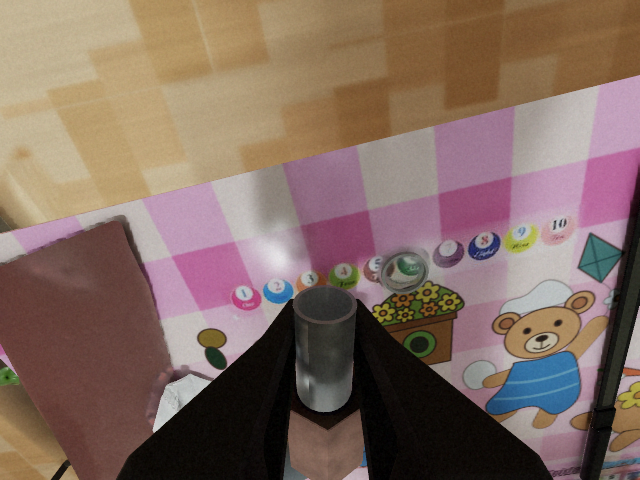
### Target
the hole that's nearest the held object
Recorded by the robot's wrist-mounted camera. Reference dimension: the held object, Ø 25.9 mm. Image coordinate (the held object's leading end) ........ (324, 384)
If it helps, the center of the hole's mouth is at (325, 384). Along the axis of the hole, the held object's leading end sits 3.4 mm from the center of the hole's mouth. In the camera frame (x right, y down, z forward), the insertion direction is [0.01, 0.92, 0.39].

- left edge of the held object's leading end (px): (296, 384)
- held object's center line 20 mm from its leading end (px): (324, 352)
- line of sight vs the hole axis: 38°
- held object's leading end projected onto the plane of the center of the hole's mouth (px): (324, 389)
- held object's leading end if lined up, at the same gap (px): (325, 379)

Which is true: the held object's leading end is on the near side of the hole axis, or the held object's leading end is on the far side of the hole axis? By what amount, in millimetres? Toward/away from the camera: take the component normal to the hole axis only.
near side, 3.1 mm

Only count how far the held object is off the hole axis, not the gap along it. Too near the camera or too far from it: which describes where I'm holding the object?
Too near the camera.

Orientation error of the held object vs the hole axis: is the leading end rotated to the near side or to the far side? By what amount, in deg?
near side, 1°

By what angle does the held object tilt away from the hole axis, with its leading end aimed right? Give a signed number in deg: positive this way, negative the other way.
-1
